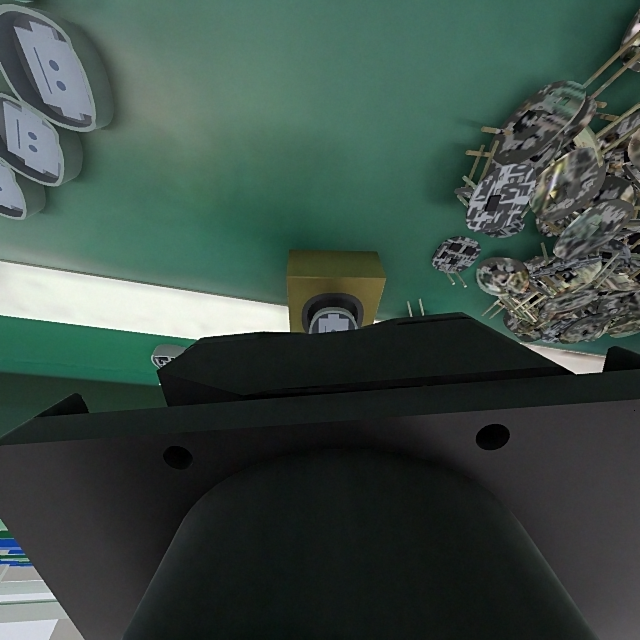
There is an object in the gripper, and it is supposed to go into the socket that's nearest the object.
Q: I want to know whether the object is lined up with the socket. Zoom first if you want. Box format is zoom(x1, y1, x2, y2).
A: zoom(270, 260, 370, 360)
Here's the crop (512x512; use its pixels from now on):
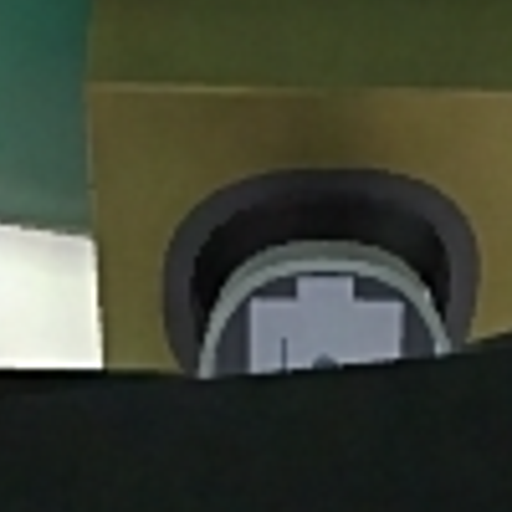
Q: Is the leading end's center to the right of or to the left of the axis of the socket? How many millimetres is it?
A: 0 mm
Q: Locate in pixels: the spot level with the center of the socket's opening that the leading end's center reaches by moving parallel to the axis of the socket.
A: (318, 306)
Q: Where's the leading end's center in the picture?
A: (324, 372)
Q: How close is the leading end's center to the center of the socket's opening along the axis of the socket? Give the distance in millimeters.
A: 10 mm
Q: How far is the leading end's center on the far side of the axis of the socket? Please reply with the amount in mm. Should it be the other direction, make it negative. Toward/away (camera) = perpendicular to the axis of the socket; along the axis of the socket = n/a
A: 0
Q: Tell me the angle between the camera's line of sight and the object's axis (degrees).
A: 17
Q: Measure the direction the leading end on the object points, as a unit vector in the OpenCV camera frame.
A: [0.04, -0.25, 0.97]
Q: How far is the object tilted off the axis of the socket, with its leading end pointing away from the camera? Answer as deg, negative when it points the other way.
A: 32
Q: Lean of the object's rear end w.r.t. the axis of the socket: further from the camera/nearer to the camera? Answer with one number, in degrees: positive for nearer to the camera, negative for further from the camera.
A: 32
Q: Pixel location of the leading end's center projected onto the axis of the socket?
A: (325, 369)
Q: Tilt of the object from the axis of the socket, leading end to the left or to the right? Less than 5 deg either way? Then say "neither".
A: neither
